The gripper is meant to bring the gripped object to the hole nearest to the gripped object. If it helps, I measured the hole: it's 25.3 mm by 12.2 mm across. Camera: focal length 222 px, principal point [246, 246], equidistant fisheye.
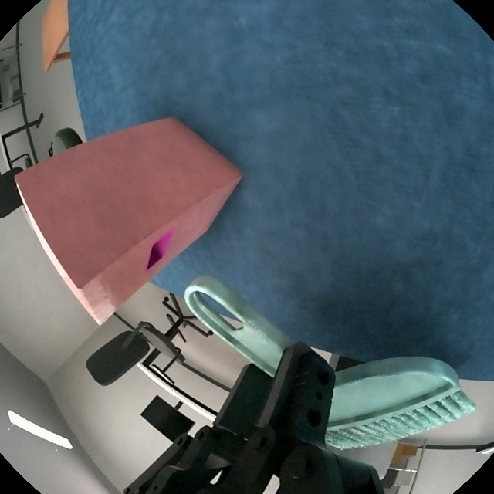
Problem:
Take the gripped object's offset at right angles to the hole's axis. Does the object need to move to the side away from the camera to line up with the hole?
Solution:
Yes
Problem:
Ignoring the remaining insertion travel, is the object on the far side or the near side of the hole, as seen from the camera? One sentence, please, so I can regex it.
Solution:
It is on the near side.
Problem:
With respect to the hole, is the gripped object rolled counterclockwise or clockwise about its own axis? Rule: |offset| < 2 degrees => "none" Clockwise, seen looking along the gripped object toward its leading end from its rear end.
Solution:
Clockwise
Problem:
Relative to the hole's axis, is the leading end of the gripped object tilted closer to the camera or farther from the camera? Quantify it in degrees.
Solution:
0 degrees
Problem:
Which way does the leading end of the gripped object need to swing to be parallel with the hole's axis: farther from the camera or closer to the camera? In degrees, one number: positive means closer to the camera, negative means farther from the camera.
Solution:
0
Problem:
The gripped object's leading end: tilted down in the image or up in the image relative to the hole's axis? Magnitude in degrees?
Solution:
1 degree down
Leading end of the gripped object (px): [190, 283]
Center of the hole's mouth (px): [158, 251]
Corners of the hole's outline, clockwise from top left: [152, 244], [173, 229], [163, 256], [146, 270]
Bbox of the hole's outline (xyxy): [146, 229, 173, 270]
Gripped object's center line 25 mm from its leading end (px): [235, 322]
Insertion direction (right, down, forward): [-0.73, -0.68, -0.02]
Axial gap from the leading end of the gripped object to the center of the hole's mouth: 21 mm
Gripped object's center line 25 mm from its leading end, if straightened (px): [234, 323]
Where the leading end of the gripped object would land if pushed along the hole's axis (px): [155, 249]
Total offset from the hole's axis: 6 mm
